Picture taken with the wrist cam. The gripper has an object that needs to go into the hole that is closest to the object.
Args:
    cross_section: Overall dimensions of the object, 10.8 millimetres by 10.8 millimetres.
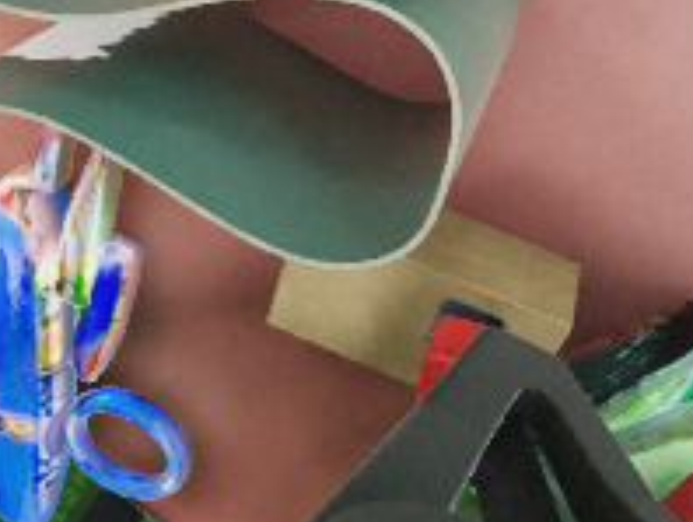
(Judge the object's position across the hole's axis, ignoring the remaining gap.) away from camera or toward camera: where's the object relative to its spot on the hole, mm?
toward camera, 4 mm

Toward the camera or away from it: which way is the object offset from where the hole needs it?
Toward

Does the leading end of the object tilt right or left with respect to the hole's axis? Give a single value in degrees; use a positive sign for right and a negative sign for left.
-0.1
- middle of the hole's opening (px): (466, 335)
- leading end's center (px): (465, 345)
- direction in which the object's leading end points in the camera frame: [0.17, -0.45, 0.88]
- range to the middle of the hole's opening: 16.2 cm
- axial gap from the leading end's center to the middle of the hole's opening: 8 mm
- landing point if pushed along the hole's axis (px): (473, 318)
